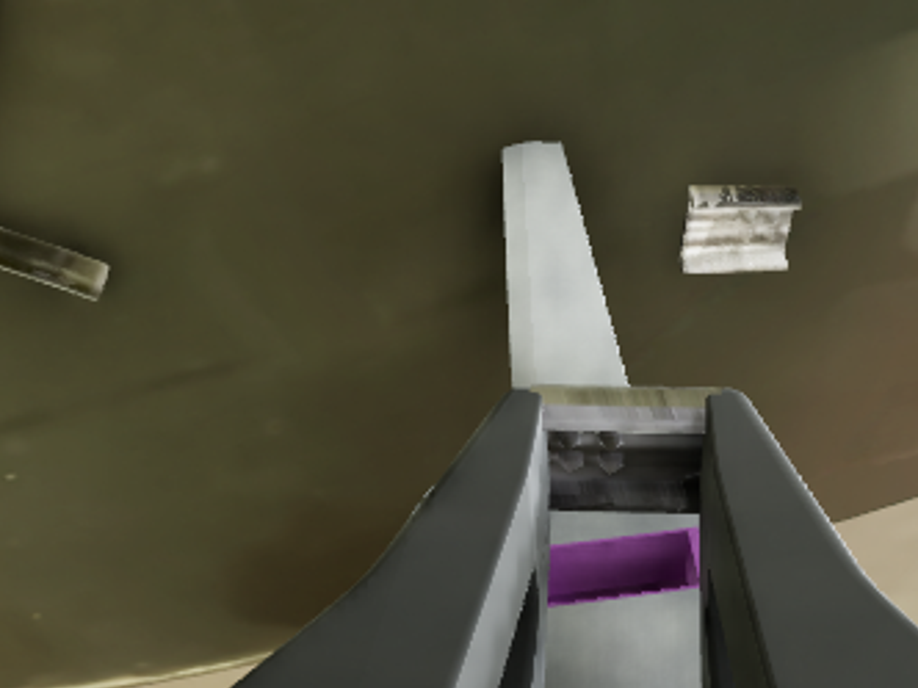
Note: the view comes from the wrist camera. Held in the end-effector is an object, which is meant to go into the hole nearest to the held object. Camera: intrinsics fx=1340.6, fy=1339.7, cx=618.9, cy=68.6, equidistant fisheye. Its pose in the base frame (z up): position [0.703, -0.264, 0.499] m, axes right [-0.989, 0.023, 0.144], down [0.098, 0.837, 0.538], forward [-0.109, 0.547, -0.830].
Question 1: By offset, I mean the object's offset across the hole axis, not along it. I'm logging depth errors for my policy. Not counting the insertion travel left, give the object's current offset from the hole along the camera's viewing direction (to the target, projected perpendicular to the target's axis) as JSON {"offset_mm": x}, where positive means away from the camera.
{"offset_mm": -0.9}
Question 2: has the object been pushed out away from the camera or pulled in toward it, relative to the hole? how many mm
pulled in toward the camera, 0.9 mm
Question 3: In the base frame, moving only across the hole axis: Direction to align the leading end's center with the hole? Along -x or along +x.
+x
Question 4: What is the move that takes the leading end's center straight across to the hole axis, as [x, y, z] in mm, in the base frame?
[2.4, 0.0, -1.2]
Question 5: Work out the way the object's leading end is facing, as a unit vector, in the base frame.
[0.00, 1.00, -0.08]
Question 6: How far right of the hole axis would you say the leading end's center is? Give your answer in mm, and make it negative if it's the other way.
+2.5
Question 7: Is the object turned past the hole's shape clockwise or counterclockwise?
clockwise
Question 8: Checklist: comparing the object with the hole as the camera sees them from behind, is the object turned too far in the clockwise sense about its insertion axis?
Yes
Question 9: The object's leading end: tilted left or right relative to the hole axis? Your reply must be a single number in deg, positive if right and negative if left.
-1
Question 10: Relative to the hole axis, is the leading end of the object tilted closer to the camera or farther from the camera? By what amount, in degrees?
5 deg farther
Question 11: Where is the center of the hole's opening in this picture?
[600, 569]
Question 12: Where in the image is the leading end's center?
[625, 498]
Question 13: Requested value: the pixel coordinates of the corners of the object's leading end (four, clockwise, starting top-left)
[539, 476], [714, 480], [714, 518], [535, 514]
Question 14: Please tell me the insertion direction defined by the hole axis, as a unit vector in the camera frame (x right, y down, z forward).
[0.02, 0.84, 0.55]
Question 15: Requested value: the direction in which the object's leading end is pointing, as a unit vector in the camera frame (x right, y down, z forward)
[0.01, 0.79, 0.61]
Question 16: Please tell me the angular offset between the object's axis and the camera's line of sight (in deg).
34
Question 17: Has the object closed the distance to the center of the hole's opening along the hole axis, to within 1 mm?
No
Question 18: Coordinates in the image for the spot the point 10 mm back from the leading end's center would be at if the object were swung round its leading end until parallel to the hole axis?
[623, 421]
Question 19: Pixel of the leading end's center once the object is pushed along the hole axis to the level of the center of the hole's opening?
[628, 576]
